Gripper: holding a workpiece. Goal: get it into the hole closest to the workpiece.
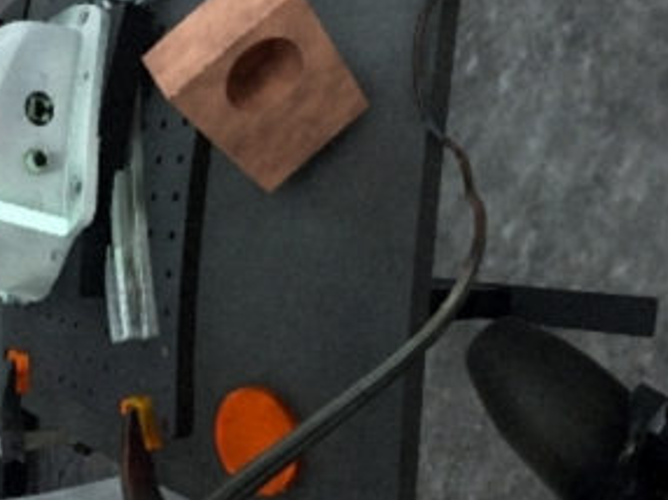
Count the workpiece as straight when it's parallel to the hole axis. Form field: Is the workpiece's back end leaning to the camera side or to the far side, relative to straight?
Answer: The back end leans 18.3° to the camera side.
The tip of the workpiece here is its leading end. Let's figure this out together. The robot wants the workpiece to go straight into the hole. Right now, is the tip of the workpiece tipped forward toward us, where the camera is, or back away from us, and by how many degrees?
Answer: Back away from us, 18.3 degrees.
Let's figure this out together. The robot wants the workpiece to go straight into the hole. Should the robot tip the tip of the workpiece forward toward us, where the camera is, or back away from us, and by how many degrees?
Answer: Forward toward us, 18.3 degrees.
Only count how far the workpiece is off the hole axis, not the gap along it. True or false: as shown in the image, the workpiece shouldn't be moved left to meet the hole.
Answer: True
